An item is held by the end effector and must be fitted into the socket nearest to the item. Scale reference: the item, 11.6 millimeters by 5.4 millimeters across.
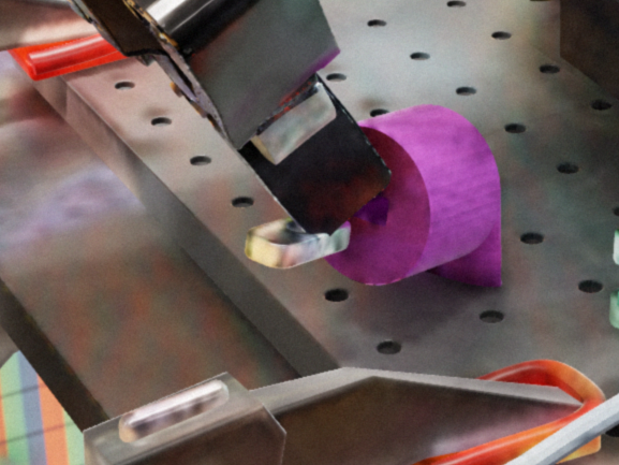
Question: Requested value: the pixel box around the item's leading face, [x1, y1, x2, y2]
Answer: [315, 208, 355, 246]
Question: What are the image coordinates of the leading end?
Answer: x=335, y=227
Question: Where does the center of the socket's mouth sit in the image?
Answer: x=364, y=205
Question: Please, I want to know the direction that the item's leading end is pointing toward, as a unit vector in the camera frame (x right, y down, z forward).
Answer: [0.62, -0.18, 0.76]
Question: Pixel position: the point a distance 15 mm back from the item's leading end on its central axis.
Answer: x=291, y=241
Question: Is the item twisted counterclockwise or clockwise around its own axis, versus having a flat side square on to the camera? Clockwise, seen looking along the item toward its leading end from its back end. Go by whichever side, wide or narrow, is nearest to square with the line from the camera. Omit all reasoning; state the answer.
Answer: Clockwise
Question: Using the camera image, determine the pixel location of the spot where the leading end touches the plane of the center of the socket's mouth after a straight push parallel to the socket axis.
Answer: x=364, y=217
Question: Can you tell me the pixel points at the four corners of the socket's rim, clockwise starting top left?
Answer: x=342, y=183, x=389, y=199, x=386, y=227, x=339, y=211
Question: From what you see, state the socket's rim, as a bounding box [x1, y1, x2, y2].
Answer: [339, 183, 389, 227]
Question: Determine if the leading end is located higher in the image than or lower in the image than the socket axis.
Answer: Lower
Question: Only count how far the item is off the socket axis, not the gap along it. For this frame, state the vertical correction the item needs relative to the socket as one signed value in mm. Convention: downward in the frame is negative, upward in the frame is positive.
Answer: +2.5 mm
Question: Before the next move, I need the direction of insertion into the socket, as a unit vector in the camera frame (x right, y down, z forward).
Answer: [0.61, -0.18, 0.77]
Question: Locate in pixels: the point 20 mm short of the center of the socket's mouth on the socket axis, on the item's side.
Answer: x=307, y=223
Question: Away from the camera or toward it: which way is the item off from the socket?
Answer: away
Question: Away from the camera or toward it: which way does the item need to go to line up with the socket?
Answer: toward
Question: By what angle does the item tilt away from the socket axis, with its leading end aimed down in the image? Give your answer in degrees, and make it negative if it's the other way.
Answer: 0.4
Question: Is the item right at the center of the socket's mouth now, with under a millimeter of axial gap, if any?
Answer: No
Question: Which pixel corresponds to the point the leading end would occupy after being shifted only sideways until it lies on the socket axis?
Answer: x=334, y=214
